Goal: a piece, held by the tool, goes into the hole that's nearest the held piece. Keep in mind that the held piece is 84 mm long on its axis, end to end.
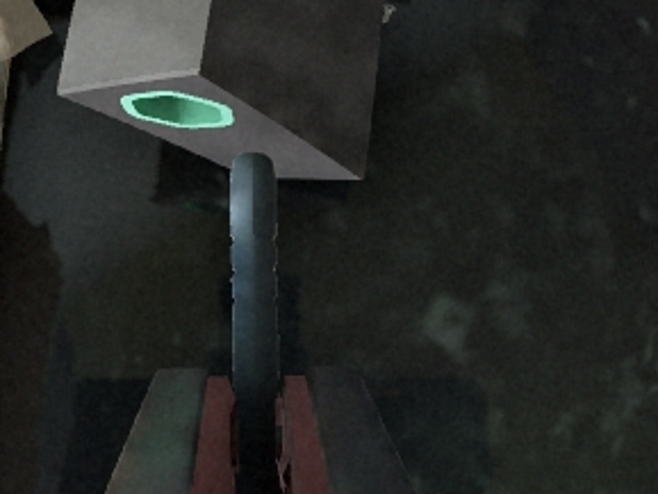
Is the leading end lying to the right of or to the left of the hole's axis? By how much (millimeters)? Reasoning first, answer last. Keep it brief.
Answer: Leading end at (252, 155), hole at (177, 111)
Gap along the axis ≈ 5.2 mm
Pushed straight in, it lands at (259, 110)
Its miss has a component of 80.4 px to the right
Scale that way ≈ 9.2 px/mm
Offset = 80.4 / 9.2 = 8.7 mm
Answer: right, 8.7 mm
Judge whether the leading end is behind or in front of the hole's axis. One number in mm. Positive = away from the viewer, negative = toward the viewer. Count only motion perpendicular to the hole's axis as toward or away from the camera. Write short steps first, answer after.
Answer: Leading end at (252, 155), hole at (177, 111)
Gap along the axis ≈ 5.2 mm
Pushed straight in, it lands at (259, 110)
Its miss has a component of 11.4 px toward the viewer
Scale that way ≈ 2.63 px/mm
Offset = 11.4 / 2.63 = 4.3 mm
Answer: -4.3
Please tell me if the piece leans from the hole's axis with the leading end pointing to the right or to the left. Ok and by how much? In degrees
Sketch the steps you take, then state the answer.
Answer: Leading end at (252, 155)
30 mm back along its center line: (256, 439)
If it were straight, that would be at (217, 436)
The difference has a component of 38.5 px to the right
At about 9.48 px/mm, that's 38.5 / 9.48 = 4.1 mm
Its rear end leans asin(4.1 / 30) = 8° that way, so its leading end points to the left
Answer: left, 8 degrees
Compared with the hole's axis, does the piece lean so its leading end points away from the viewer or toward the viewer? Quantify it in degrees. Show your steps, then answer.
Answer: If it were straight, the piece would be seen about 76° from end-on
It's seen about 74° from end-on
Its rear end leans 76 - 74 = 2° toward the viewer, so its leading end points away from the viewer
Answer: away, 2 degrees
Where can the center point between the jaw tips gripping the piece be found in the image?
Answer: (257, 447)
